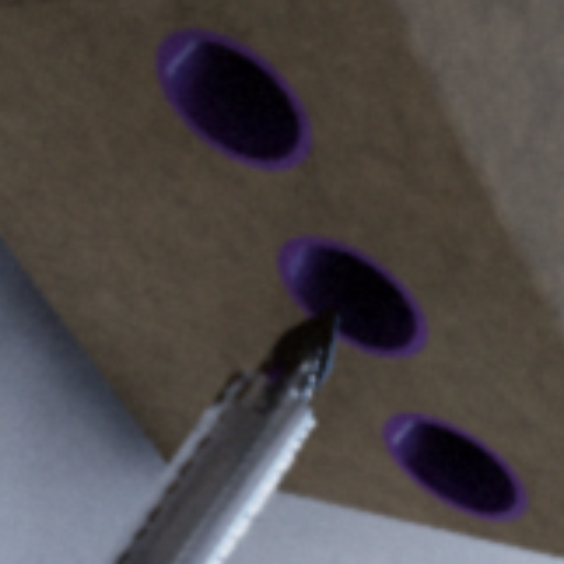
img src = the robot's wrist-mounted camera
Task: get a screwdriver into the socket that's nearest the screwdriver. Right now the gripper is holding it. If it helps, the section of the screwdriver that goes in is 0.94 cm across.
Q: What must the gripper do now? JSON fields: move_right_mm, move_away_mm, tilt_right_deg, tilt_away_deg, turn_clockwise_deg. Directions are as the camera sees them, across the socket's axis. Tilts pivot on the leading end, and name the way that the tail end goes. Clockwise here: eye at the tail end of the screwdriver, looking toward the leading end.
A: {"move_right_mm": 0.5, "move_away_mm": 5.5, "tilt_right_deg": -4, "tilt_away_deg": -2, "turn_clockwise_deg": 0}
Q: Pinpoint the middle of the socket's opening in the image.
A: (350, 298)
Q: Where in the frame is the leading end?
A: (334, 311)
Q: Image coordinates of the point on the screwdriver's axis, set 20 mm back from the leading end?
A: (225, 470)
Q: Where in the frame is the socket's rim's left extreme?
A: (291, 255)
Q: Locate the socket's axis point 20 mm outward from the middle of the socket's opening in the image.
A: (237, 440)
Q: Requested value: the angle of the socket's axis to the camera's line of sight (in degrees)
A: 61°
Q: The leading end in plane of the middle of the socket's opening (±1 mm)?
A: no
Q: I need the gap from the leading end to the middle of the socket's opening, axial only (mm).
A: 5.3 mm
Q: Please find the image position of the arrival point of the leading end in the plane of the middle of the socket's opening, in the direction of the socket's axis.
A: (364, 273)
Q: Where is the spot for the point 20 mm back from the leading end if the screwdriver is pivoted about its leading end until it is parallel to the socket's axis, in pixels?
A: (216, 460)
